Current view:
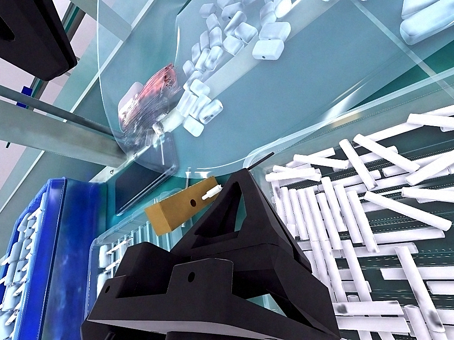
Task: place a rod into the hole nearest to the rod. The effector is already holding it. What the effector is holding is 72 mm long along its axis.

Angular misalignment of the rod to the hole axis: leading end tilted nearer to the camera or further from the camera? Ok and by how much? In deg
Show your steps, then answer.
If it were straight, the rod would be seen about 51° from end-on
It's seen about 62° from end-on
Its rear end leans 62 - 51 = 11° further from the camera, so its leading end points nearer to the camera
Answer: Nearer, 11 degrees
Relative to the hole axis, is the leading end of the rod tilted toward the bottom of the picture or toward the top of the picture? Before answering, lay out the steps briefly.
Leading end at (202, 198)
50 mm back along its center line: (250, 167)
If it were straight, that would be at (251, 178)
The difference has a component of 10.4 px toward the top of the picture
At about 1.3 px/mm, that's 10.4 / 1.3 = 8.0 mm
Its rear end leans asin(8.0 / 50) = 9° that way, so its leading end points toward the bottom of the picture
Answer: Down
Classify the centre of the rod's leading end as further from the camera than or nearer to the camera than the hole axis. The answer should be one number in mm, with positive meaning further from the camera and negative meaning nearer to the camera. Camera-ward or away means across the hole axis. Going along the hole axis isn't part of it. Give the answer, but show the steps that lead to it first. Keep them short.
Leading end at (202, 198), hole at (193, 203)
Gap along the axis ≈ 6.9 mm
Pushed straight in, it lands at (197, 200)
Its miss has a component of 4.5 px further from the camera
Scale that way ≈ 0.77 px/mm
Offset = 4.5 / 0.77 = 5.8 mm
Answer: 5.8
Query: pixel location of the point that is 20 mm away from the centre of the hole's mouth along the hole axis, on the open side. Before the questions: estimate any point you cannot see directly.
(210, 195)
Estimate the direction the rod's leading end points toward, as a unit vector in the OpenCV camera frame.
[-0.79, 0.53, 0.30]
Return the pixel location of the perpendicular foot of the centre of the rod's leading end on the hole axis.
(198, 200)
